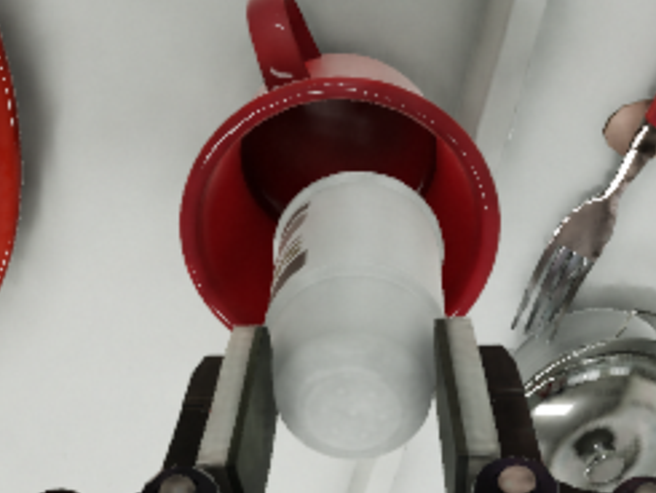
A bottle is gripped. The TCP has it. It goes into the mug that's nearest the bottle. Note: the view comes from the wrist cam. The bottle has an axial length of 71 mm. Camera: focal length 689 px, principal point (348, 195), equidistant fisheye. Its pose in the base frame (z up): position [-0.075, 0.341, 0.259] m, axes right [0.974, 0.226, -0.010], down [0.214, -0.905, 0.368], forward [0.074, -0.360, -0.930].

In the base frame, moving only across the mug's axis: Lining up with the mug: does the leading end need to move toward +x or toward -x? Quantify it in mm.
-x, 4.7 mm

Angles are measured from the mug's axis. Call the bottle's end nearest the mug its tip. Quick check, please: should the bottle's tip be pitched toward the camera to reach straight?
Yes

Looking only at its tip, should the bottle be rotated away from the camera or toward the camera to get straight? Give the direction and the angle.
Toward the camera, 2°

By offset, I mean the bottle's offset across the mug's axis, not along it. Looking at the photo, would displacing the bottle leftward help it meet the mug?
Yes

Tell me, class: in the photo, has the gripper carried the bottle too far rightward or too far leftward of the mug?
It has carried it too far rightward.

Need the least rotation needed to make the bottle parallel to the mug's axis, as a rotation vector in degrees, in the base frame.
[1, 1, 0]

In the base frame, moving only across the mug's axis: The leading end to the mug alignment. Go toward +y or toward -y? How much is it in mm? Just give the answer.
-y, 1.2 mm

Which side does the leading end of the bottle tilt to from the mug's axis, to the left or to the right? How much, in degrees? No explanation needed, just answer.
Right, 1°

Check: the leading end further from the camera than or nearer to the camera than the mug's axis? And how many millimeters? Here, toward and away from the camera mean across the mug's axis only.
Nearer, 0.2 mm

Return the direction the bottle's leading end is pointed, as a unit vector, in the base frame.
[0.02, -0.03, -1.00]

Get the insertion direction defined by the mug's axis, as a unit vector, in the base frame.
[0.00, 0.00, -1.00]
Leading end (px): (358, 251)
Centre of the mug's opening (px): (340, 241)
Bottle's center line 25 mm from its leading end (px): (356, 294)
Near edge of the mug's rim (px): (342, 98)
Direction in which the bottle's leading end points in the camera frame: [0.03, -0.34, 0.94]
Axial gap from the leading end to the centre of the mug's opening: 6.6 mm
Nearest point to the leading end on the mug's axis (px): (340, 251)
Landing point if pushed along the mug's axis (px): (358, 240)
